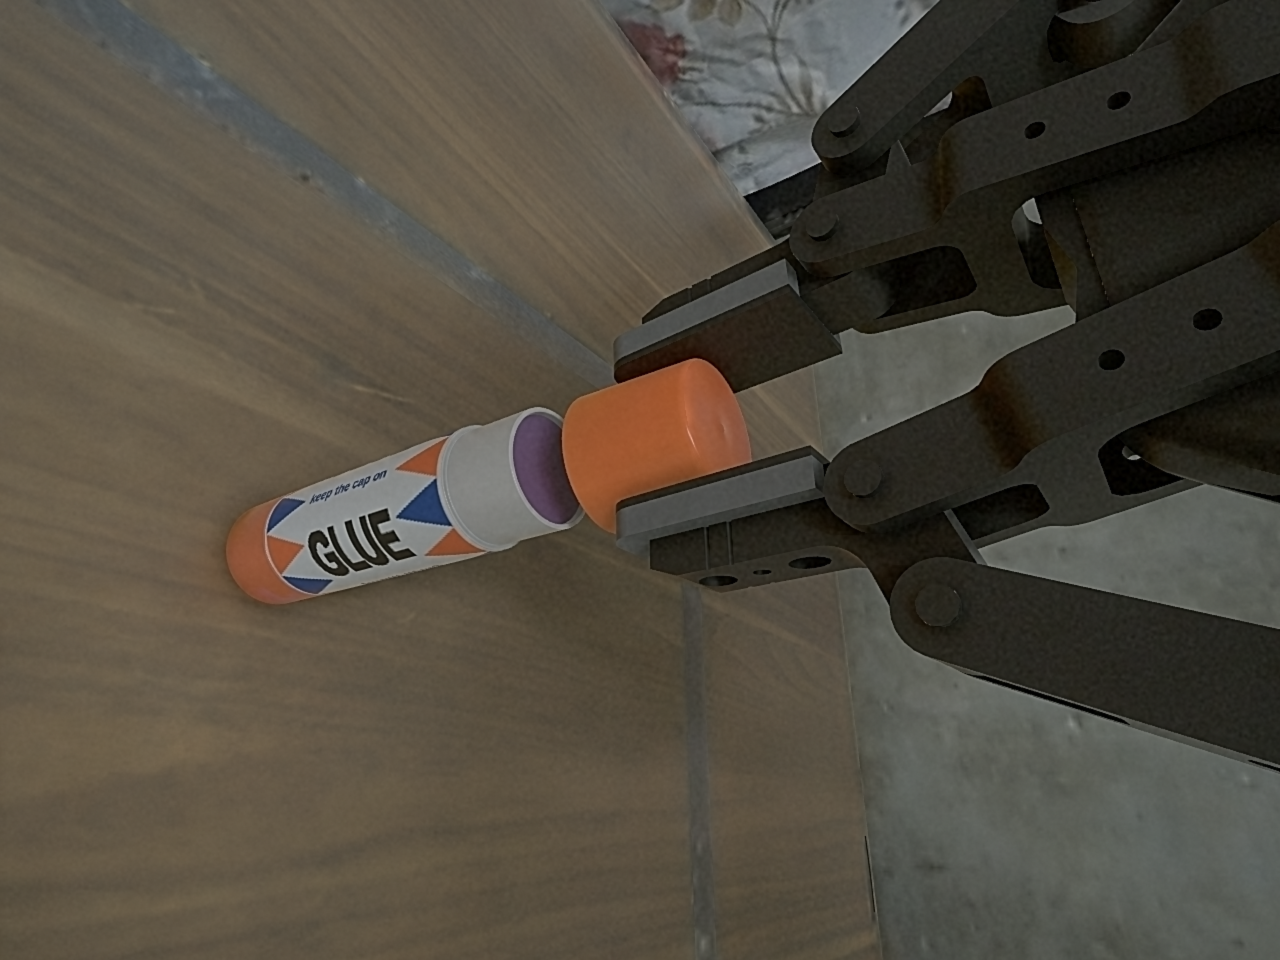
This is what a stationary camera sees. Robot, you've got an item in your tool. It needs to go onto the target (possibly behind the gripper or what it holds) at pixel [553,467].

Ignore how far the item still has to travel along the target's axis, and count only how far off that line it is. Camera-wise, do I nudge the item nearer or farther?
nearer
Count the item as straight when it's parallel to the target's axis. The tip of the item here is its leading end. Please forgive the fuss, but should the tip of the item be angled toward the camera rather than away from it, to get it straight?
No
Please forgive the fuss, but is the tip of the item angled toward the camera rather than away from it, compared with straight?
Yes
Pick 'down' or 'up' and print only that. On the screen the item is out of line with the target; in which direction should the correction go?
up
